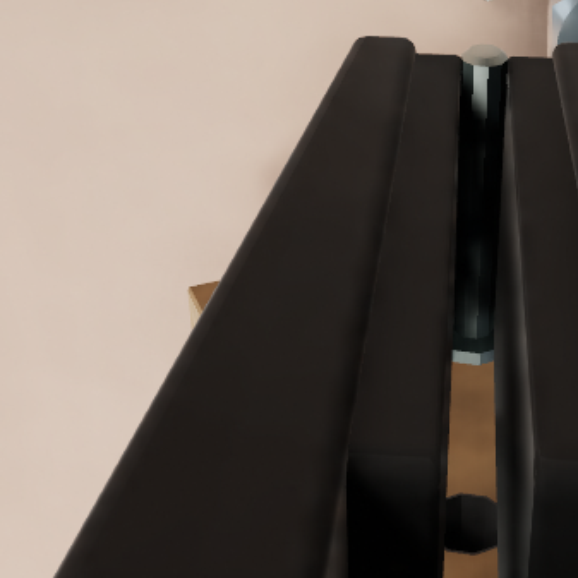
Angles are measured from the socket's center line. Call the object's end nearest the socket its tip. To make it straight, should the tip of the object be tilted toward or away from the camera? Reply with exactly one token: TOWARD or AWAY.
TOWARD
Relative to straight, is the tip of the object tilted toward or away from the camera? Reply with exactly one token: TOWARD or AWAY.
AWAY
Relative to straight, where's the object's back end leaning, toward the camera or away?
It's leaning toward the camera.
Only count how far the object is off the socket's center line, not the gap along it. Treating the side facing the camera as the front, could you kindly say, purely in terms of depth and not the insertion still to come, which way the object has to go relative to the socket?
Toward the back
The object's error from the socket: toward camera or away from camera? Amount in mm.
Toward camera, 4 mm.
